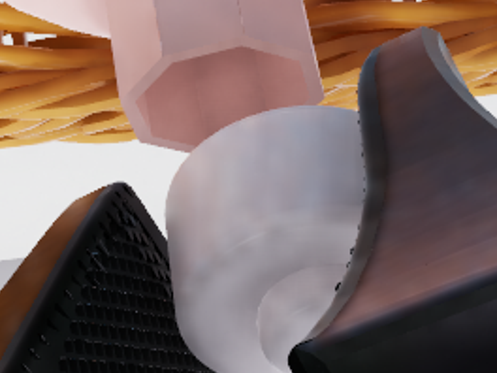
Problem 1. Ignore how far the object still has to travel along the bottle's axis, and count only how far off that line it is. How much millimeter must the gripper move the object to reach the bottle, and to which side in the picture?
5.0 mm to the left

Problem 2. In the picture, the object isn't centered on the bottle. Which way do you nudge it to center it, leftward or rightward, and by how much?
Leftward, 5.0 mm

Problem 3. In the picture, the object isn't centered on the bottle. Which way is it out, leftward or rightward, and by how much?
Rightward, 5.0 mm

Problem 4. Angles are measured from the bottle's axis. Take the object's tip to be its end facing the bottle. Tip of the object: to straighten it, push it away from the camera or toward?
Toward

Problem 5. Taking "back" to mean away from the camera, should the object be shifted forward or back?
forward

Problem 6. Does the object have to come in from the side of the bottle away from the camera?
Yes
